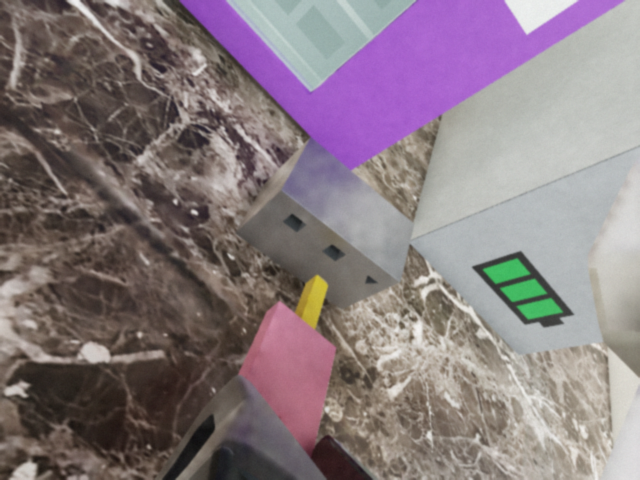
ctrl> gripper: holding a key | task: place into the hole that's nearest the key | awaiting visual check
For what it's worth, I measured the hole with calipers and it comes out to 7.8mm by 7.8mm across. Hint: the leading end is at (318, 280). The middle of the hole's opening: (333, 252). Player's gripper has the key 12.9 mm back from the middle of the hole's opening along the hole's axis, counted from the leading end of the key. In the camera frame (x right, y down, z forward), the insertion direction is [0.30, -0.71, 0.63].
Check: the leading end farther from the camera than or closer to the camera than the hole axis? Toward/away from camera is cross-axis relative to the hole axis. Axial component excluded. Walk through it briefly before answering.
Leading end at (318, 280), hole at (333, 252)
Gap along the axis ≈ 12.9 mm
Pushed straight in, it lands at (326, 258)
Its miss has a component of 7.5 px farther from the camera
Scale that way ≈ 1.4 px/mm
Offset = 7.5 / 1.4 = 5.4 mm
Answer: Farther

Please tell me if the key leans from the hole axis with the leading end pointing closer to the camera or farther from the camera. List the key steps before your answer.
If it were straight, the key would be seen about 56° from end-on
It's seen about 37° from end-on
Its back end leans 56 - 37 = 19° closer to the camera, so its leading end points farther from the camera
Answer: Farther

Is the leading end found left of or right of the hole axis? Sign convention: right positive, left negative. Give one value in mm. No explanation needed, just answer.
-1.9

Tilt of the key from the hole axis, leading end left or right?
Left

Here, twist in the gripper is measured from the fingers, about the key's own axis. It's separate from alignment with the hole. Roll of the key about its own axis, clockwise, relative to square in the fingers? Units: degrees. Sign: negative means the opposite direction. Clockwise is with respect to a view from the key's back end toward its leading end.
0
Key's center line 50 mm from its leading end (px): (289, 368)
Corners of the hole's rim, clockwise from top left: (321, 251), (332, 244), (346, 254), (335, 261)
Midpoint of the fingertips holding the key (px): (274, 426)
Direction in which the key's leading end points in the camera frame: [0.19, -0.50, 0.85]
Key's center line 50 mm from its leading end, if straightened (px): (274, 390)
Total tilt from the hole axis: 19 degrees
